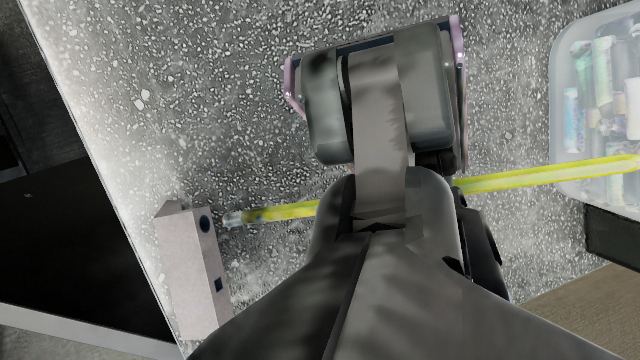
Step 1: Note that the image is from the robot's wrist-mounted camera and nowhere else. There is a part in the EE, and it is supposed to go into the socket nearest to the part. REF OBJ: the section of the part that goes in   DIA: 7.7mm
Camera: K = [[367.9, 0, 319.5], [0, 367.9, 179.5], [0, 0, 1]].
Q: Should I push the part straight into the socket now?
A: No. Shift the part 6 mm away from the viewer. Then push it straight in.

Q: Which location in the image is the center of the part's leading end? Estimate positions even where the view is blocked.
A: [225, 221]

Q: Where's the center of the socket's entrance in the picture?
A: [204, 224]

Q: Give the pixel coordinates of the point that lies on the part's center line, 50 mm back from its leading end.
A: [316, 208]

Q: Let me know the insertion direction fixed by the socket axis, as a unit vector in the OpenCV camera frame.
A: [-0.94, 0.18, 0.29]

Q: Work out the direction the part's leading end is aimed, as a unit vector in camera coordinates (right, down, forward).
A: [-0.95, 0.15, 0.26]

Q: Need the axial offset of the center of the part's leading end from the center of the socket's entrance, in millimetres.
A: 16 mm

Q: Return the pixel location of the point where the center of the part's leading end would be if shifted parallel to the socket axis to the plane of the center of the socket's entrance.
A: [198, 225]
